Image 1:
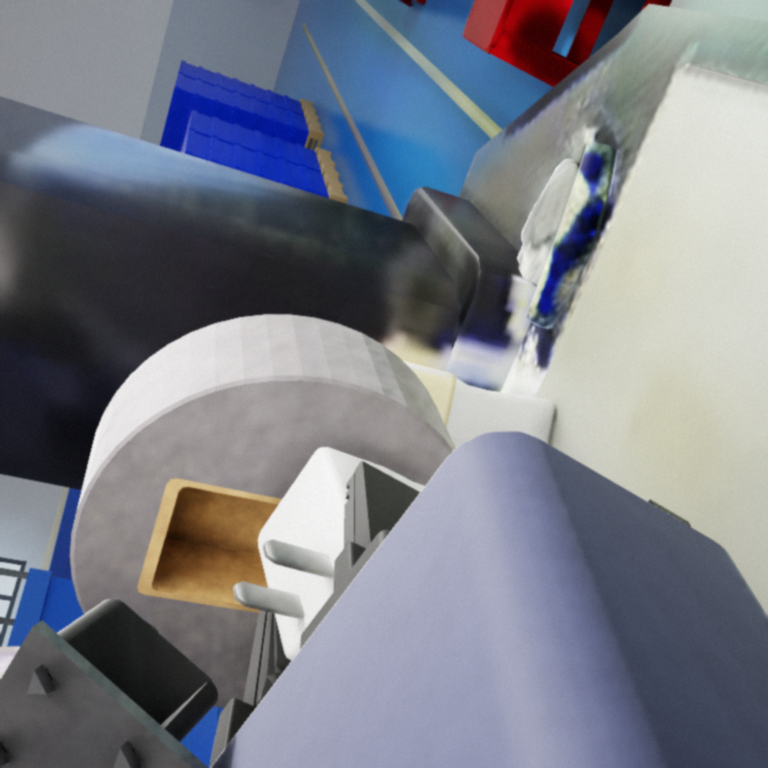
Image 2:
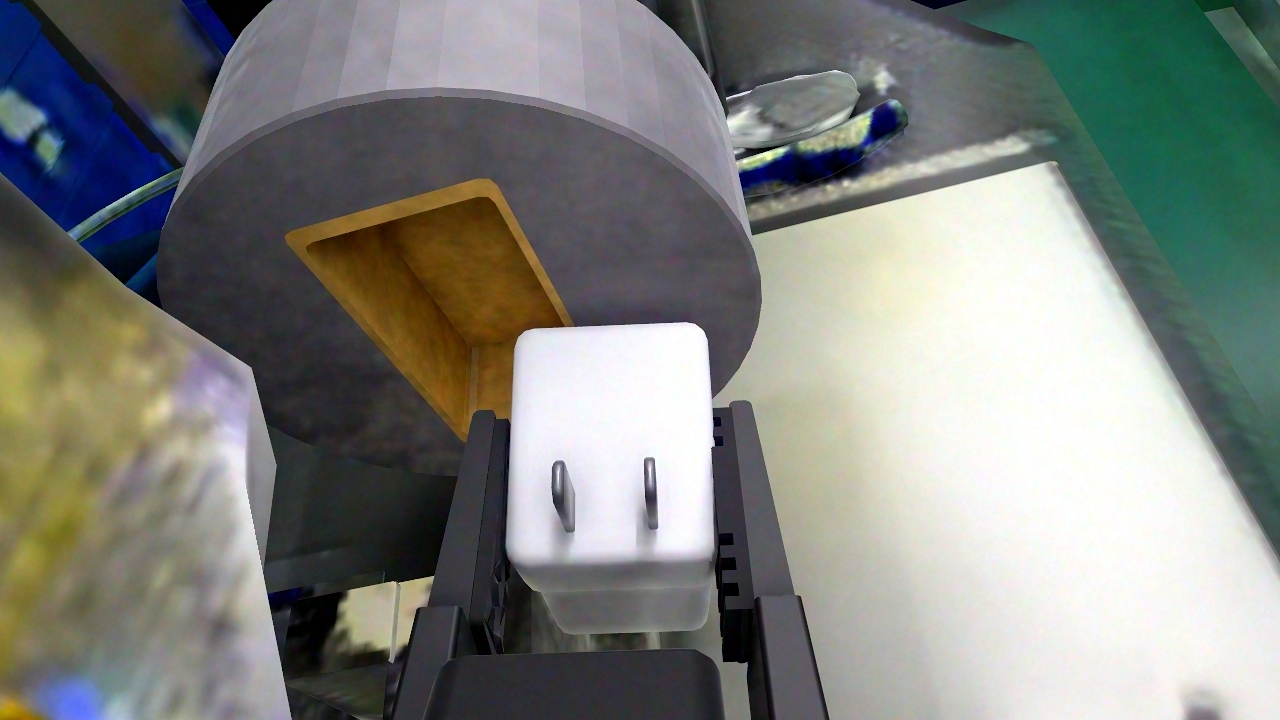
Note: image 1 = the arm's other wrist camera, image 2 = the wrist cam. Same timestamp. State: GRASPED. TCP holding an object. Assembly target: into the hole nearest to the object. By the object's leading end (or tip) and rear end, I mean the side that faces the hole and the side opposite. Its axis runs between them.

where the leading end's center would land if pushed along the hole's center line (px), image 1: (384, 507)
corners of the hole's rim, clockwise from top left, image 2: (300, 245), (489, 193), (609, 404), (465, 436)
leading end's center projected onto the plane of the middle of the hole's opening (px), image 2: (619, 372)
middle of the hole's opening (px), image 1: (282, 560)
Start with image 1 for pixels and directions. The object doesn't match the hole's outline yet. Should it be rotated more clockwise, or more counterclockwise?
It should be rotated more counterclockwise.
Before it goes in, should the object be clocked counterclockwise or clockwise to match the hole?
counterclockwise
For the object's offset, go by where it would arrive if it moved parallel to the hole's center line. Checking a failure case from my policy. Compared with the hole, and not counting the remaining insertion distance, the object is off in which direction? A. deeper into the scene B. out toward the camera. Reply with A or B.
B
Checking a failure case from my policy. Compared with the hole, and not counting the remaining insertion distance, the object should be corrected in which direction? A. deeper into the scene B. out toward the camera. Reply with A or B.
A
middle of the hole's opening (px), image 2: (475, 335)
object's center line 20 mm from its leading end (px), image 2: (622, 492)
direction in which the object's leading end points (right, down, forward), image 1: [-0.28, -0.55, 0.79]
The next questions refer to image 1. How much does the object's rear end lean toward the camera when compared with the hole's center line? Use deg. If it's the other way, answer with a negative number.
-9
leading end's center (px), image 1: (388, 521)
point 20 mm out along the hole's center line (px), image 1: (288, 608)
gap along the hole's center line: 0.63 cm
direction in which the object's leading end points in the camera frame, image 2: [-0.02, -0.89, 0.45]
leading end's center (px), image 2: (620, 397)
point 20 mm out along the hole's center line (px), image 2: (471, 422)
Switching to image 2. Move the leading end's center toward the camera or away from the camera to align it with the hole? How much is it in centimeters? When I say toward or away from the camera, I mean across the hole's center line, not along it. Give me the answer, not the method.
1.28 cm toward
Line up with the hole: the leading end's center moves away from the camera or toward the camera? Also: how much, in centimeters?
1.28 cm toward
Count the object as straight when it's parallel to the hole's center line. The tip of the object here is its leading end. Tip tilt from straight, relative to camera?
11° toward the camera.
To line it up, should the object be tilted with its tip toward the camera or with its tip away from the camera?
Tilt it 11° with its tip away from the camera.
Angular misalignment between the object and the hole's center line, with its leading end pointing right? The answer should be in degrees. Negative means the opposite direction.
2
